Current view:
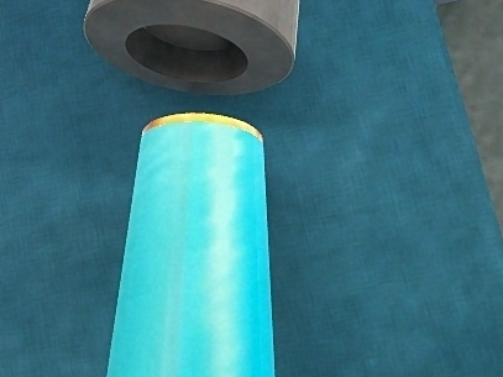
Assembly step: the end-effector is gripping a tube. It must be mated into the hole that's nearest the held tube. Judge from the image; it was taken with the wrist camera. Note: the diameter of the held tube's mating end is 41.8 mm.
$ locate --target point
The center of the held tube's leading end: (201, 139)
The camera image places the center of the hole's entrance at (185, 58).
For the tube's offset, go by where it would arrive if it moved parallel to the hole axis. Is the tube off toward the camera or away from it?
away
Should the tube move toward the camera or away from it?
toward
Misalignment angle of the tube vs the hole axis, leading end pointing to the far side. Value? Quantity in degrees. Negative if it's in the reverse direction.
+11
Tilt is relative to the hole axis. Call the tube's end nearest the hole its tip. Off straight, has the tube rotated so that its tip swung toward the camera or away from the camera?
Away from the camera
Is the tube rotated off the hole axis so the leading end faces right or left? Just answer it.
left
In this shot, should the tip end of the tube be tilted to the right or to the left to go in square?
It should be tilted to the right.
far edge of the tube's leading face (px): (196, 158)
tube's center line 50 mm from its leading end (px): (193, 307)
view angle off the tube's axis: 68°
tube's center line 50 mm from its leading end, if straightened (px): (174, 299)
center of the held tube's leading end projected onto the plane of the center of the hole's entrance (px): (213, 66)
